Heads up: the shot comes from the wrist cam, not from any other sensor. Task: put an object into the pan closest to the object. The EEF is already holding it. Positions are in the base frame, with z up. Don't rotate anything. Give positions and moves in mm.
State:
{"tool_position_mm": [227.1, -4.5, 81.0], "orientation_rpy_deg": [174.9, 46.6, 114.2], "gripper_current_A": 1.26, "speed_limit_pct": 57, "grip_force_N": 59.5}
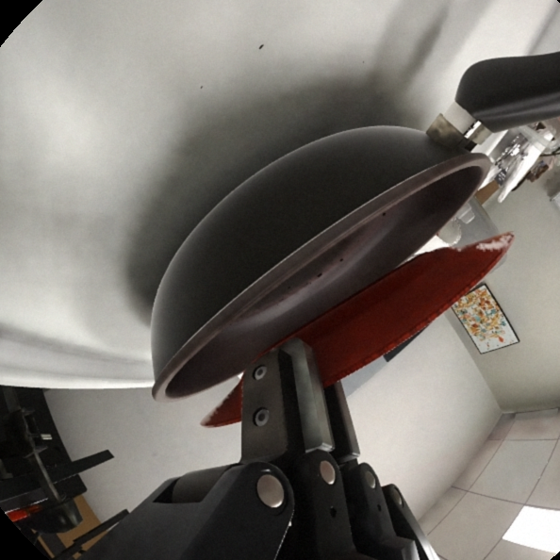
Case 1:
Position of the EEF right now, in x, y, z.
[227.1, -4.5, 81.0]
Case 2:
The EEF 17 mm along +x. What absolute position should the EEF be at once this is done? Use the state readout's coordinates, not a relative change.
[244.1, -4.5, 81.0]
